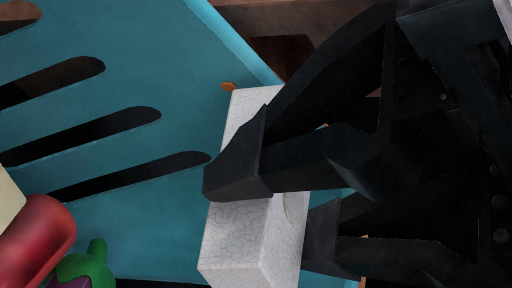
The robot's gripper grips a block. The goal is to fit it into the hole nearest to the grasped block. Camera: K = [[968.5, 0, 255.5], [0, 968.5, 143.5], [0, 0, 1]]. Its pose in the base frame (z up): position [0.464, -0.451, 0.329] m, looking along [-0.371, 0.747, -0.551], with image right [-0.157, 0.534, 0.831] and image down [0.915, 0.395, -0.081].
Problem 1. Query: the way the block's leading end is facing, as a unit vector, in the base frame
[-0.98, 0.17, -0.12]
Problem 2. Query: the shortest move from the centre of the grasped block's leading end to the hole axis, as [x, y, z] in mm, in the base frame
[-0.1, -1.0, 3.7]
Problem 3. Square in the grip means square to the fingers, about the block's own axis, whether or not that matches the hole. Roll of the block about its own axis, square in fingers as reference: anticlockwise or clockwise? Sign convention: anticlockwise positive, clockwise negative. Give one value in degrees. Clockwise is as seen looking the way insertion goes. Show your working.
Across its leading end, its midline runs from [248, 117] to [304, 112]
Square in the fingers, that would run from [250, 120] to [302, 108]
So it's rolled about 12° clockwise
So: -12
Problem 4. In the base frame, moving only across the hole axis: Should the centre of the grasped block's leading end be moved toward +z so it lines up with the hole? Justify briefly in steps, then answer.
Move to the right ≈ 2.4 mm, along [0.04, 0.59, 0.81]
Move away from the viewer ≈ -3.0 mm, along [0.05, 0.80, -0.59]
z: 2.4 × 0.81 + -3.0 × -0.59 = 3.7 mm
So: yes
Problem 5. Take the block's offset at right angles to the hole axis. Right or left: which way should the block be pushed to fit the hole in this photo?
It should be pushed to the right.
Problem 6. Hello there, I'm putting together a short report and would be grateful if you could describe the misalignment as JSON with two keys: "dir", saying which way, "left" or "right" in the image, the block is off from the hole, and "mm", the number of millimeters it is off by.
{"dir": "left", "mm": 2.4}
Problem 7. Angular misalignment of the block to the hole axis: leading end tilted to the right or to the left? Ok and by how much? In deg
left, 2 degrees
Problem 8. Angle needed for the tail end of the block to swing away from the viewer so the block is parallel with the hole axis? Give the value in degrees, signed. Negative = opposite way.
9
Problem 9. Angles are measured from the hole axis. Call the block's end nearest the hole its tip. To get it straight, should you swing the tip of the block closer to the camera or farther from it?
closer
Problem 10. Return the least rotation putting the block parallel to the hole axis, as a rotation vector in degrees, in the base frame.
[0, 7, 6]
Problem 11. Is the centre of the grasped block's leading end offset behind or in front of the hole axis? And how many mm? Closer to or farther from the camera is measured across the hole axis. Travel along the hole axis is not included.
behind, 3.0 mm
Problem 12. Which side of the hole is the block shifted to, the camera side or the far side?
The far side, 3.0 mm.
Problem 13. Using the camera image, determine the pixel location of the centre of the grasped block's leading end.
[276, 114]
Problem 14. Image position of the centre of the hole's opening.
[294, 61]
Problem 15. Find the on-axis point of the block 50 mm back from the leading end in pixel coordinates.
[255, 241]
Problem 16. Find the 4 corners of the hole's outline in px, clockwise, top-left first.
[248, 37], [306, 33], [337, 85], [283, 87]
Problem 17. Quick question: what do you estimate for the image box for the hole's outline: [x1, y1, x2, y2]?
[248, 33, 337, 87]
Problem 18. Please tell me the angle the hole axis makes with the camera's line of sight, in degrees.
60 degrees
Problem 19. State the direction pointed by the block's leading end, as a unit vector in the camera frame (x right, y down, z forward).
[0.15, -0.82, 0.55]
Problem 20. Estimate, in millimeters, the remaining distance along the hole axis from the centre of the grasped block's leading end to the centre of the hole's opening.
20.4 mm
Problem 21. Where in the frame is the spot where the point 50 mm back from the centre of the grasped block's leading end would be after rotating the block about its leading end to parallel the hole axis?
[247, 249]
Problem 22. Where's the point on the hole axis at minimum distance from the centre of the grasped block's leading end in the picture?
[283, 112]
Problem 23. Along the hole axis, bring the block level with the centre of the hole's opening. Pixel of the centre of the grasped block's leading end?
[286, 64]
